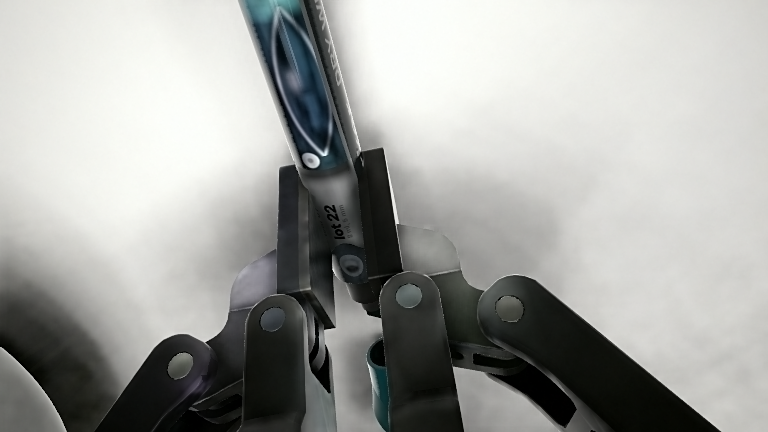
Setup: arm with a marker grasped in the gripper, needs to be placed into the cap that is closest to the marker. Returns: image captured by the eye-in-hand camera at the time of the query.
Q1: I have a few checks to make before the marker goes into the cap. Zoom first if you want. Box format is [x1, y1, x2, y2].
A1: [310, 230, 490, 410]
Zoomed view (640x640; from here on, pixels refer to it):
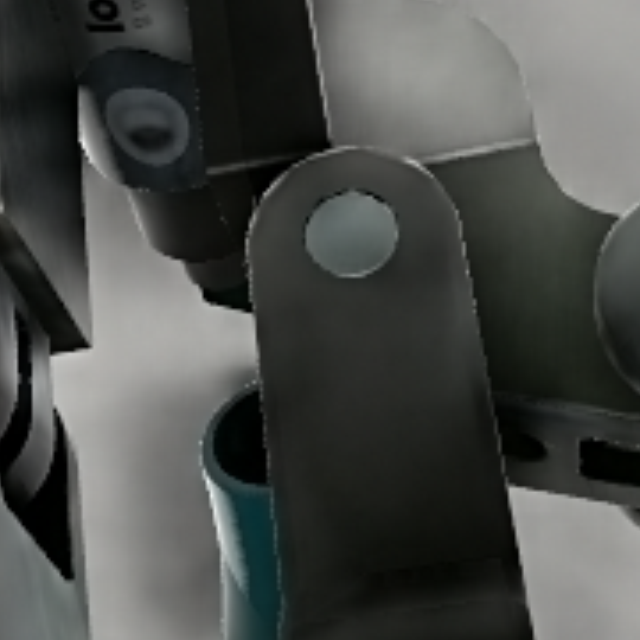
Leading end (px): [245, 300]
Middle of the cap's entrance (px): [281, 431]
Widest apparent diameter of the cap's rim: 142 px
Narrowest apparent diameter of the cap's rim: 99 px
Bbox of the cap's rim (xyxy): [212, 380, 350, 485]
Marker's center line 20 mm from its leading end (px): [200, 151]
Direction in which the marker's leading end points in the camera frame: [0.18, 0.75, 0.64]
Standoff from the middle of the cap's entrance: 18.2 mm
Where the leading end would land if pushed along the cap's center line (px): [292, 446]
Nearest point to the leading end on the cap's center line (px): [234, 287]
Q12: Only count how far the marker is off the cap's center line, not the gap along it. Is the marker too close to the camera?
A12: Yes.
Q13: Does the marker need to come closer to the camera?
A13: No.
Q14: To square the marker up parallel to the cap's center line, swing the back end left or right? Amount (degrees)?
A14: 0.5° left
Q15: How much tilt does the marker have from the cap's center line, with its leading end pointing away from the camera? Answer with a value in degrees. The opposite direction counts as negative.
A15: +11.9
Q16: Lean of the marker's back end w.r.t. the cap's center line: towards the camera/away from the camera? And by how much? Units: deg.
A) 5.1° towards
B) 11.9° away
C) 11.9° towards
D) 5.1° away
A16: C
